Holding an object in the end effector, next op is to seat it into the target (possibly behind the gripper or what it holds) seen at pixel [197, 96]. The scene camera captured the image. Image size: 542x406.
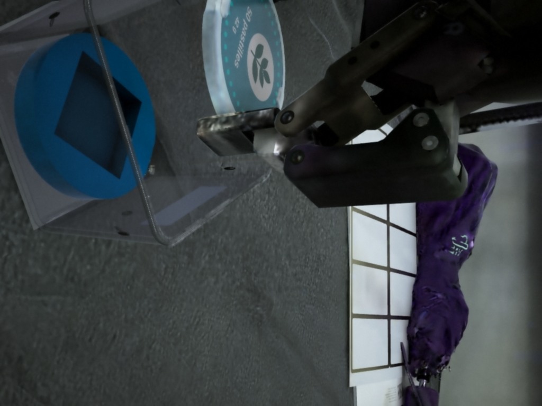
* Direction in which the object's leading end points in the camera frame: [-0.92, 0.00, 0.38]
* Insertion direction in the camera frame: [-0.87, 0.07, 0.49]
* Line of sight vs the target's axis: 55.3 deg
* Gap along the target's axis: 12.1 mm
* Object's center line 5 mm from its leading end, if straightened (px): [253, 55]
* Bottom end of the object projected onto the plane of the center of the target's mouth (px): [221, 62]
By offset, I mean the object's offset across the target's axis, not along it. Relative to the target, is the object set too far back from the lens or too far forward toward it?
Too far back from the lens, 24.2 mm.
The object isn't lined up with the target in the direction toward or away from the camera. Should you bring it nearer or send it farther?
Nearer
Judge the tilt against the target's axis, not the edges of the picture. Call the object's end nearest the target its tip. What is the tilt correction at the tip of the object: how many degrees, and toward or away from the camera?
5.5° away from the camera
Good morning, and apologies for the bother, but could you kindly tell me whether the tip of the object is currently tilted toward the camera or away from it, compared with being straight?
Toward
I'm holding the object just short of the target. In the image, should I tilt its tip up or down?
Down
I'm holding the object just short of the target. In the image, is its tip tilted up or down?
Up
